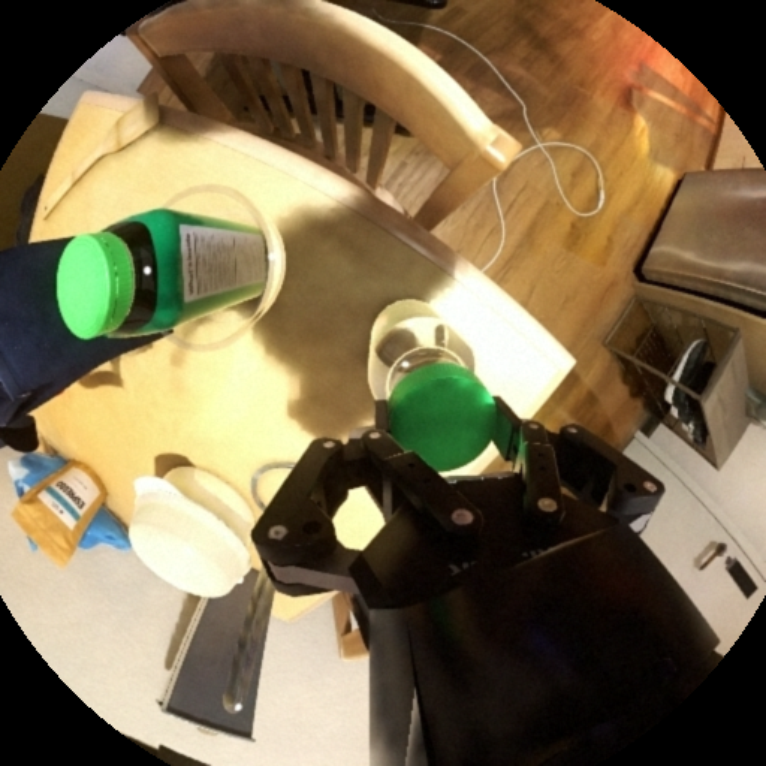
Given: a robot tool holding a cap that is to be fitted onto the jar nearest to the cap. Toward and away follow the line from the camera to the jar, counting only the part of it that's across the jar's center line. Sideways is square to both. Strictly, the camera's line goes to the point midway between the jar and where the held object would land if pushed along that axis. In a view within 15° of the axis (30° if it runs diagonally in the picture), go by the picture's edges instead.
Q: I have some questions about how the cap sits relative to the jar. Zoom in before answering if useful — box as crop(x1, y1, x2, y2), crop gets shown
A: crop(350, 310, 510, 470)
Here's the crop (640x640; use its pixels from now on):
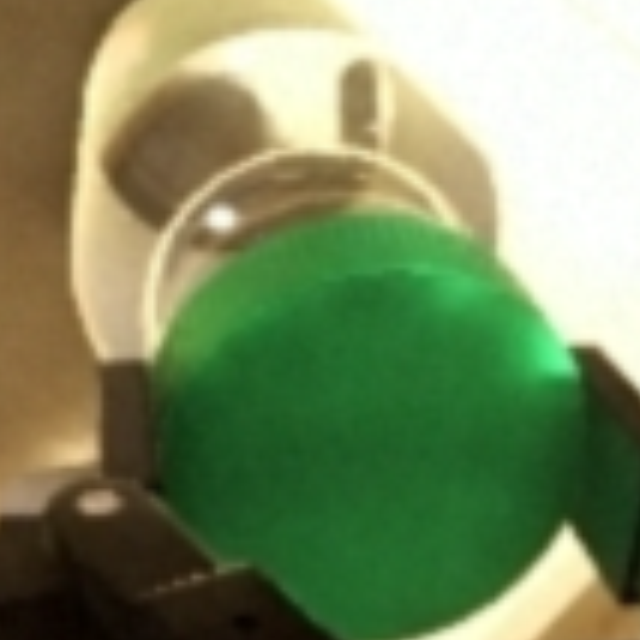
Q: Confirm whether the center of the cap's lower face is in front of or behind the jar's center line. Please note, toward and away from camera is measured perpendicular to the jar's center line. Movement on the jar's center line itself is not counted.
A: Behind
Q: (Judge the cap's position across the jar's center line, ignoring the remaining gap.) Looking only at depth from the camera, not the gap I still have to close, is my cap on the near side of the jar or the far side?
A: It's on the far side.
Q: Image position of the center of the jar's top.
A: (316, 316)
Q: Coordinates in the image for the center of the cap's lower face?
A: (354, 414)
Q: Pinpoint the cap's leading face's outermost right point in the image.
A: (549, 338)
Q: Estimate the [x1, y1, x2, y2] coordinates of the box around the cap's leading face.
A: [142, 213, 555, 584]
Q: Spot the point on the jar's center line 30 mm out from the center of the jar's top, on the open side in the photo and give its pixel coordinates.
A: (349, 406)
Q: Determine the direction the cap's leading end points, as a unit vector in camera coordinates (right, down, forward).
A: [-0.03, -0.39, 0.92]
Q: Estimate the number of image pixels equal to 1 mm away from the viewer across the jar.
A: 5.7
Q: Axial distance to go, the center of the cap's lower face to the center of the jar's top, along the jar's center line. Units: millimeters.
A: 27 mm
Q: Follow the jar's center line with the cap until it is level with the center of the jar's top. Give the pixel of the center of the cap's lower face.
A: (324, 333)
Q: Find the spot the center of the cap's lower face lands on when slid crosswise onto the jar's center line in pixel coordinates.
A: (345, 396)
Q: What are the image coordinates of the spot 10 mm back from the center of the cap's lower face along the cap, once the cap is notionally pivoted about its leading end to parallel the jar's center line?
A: (367, 450)
